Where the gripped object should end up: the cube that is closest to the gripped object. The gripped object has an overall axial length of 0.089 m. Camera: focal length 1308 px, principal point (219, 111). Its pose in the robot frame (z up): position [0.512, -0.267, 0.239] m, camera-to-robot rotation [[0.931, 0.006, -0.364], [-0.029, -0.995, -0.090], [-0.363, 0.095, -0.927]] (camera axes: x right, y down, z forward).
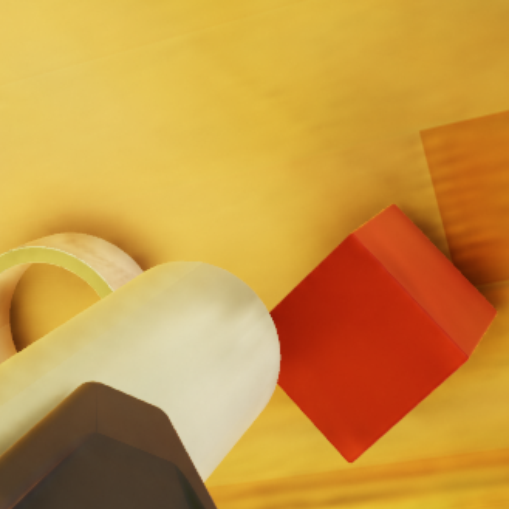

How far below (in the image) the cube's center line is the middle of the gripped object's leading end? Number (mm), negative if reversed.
-3.8
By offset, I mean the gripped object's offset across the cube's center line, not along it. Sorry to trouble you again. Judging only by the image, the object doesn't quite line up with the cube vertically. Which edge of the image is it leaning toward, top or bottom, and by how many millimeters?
Top, 3.8 mm
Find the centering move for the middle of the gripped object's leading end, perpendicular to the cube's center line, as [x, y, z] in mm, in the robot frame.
[19.7, -4.4, 0.0]
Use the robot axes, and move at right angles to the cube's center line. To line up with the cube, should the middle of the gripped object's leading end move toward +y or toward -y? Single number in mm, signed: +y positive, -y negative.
-4.4
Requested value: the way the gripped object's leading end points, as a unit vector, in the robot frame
[-0.07, 0.01, -1.00]
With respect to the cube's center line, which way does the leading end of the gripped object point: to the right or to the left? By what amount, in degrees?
4° left
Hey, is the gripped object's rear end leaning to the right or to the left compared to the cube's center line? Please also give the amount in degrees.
4° right
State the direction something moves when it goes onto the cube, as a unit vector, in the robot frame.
[0.00, 0.00, -1.00]
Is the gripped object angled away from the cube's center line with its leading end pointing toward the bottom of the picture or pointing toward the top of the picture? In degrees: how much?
1° up
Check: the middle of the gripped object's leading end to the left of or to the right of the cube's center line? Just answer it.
left
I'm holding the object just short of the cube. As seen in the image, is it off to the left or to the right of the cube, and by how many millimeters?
To the left, 19.8 mm
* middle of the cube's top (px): (349, 350)
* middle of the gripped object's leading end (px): (193, 348)
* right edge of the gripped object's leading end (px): (282, 356)
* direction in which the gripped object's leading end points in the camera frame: [0.29, -0.11, 0.95]
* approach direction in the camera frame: [0.36, -0.09, 0.93]
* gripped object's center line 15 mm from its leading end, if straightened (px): (154, 375)
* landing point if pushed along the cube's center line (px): (239, 317)
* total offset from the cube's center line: 20.2 mm
